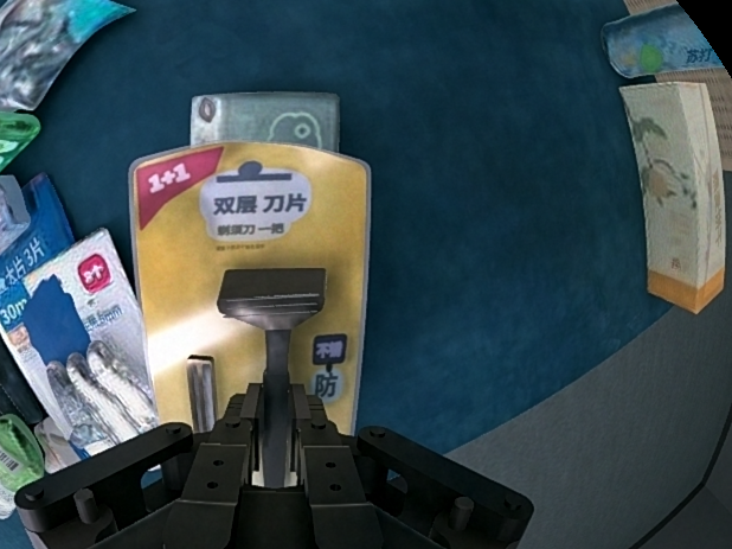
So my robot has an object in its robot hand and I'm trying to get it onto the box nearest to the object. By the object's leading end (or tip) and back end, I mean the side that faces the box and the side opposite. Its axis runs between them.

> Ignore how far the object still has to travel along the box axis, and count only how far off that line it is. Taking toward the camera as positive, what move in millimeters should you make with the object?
-8.5 mm
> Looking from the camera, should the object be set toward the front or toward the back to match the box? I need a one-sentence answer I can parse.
It should be set toward the back.
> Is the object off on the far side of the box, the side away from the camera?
No
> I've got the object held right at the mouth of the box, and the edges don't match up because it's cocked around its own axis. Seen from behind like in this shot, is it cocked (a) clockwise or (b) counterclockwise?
b
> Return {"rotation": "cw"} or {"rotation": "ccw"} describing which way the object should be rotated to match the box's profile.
{"rotation": "cw"}
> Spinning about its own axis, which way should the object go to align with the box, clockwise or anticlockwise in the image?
It should go clockwise.
